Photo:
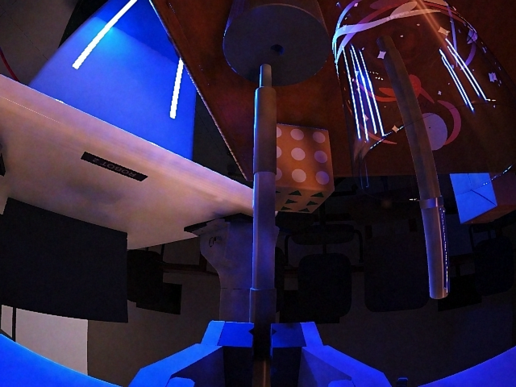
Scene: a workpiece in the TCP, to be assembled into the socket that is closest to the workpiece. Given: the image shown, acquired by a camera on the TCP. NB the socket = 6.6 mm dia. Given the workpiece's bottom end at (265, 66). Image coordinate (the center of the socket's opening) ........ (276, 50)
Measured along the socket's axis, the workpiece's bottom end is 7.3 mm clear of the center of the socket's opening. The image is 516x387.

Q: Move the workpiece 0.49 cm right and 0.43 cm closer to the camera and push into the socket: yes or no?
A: No. Swing the workpiece's tail end 9° closer to the camera, pivoting on its leading end. Then make that move, and slide it straight in.
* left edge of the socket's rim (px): (269, 50)
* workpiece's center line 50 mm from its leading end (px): (265, 171)
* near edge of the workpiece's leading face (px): (265, 63)
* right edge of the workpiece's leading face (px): (271, 66)
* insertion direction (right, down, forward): [0.03, -0.93, 0.37]
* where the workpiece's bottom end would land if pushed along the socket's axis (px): (266, 57)
